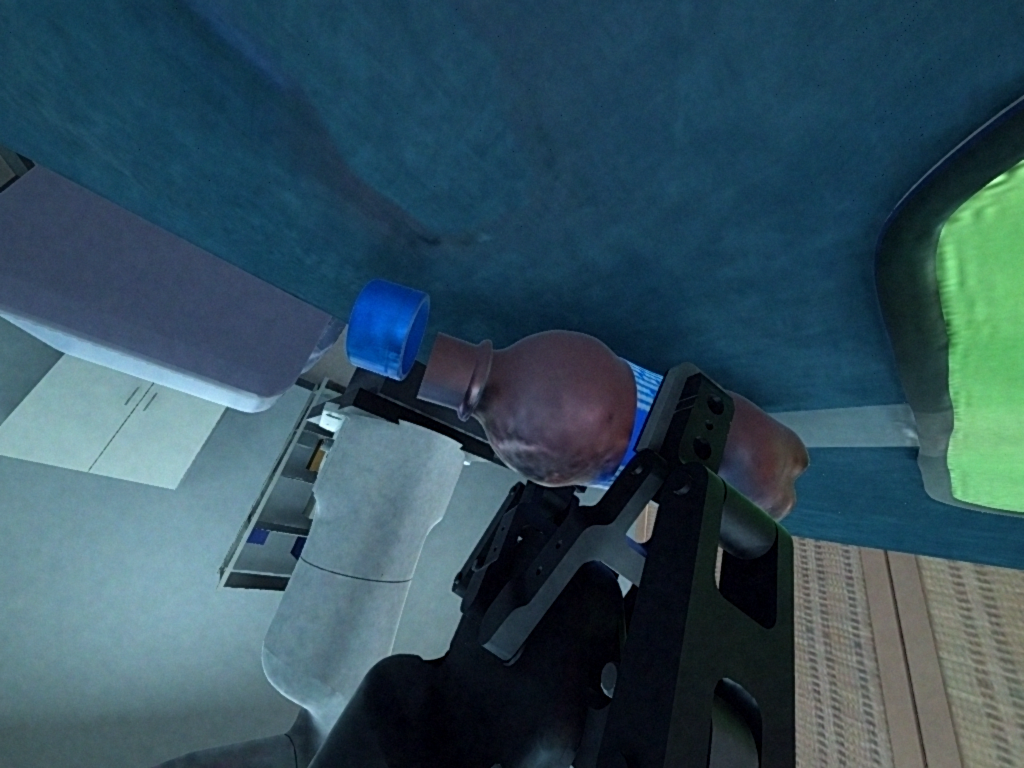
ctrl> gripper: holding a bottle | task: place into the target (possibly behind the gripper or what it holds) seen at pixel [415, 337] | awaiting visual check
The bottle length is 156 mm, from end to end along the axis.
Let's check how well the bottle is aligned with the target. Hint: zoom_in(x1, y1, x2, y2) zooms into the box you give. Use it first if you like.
zoom_in(330, 190, 650, 510)
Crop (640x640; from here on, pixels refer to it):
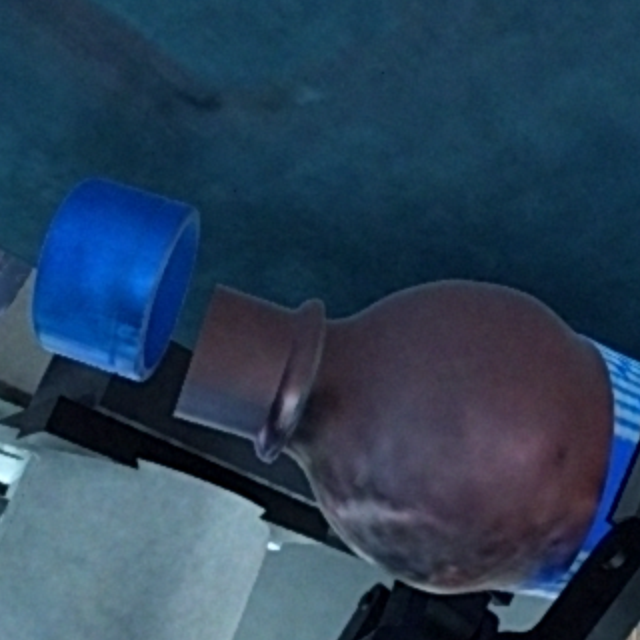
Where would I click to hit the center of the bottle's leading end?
(193, 348)
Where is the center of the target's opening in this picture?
(171, 295)
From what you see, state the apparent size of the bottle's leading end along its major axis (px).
139
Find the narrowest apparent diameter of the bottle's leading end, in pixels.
4
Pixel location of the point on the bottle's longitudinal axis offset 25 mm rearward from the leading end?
(322, 391)
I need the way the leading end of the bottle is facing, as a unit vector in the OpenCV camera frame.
[-0.92, -0.31, -0.23]
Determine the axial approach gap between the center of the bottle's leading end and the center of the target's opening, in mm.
5
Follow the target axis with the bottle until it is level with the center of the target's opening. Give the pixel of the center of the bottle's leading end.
(167, 340)
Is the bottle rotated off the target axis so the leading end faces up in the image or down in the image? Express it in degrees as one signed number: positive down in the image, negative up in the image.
0
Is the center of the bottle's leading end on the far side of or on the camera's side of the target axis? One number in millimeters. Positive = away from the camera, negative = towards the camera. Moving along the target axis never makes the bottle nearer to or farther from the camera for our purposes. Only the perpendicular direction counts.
10
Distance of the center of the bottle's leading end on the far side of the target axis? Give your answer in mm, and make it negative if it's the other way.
10
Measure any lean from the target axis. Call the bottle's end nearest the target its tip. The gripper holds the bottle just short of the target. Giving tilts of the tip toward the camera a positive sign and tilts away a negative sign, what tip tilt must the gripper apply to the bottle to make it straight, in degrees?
-5°
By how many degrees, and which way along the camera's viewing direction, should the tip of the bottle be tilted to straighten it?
5° away from the camera
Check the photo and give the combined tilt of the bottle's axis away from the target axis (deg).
5
